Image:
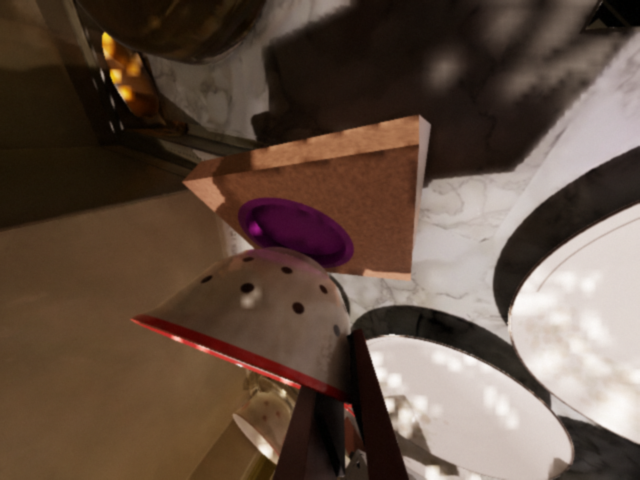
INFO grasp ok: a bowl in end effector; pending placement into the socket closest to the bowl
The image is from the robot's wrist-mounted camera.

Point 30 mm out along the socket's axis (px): [280, 278]

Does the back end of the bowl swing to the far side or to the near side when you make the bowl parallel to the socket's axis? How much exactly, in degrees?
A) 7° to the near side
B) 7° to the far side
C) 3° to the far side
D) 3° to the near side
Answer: B

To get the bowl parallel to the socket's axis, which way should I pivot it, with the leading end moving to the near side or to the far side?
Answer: Near side
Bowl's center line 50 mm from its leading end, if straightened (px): [264, 349]
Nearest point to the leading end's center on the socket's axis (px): [285, 266]
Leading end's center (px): [293, 271]
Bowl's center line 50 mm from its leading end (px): [259, 347]

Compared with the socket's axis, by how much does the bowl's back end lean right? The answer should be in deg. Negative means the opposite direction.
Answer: -4

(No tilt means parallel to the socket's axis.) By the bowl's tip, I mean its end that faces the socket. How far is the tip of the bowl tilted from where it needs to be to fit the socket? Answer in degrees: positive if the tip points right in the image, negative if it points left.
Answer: +4°
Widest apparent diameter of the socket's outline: 106 px
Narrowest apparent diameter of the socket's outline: 51 px

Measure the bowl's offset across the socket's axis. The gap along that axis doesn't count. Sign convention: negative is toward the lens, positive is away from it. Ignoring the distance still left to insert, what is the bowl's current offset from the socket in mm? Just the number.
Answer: 4.8

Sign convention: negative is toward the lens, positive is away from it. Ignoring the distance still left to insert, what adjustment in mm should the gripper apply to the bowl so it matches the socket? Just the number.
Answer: -4.8
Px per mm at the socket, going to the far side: 0.6
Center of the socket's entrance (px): [295, 240]
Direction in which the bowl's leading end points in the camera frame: [0.29, -0.74, 0.61]
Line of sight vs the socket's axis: 62°
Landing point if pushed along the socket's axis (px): [302, 246]
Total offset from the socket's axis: 7.9 mm
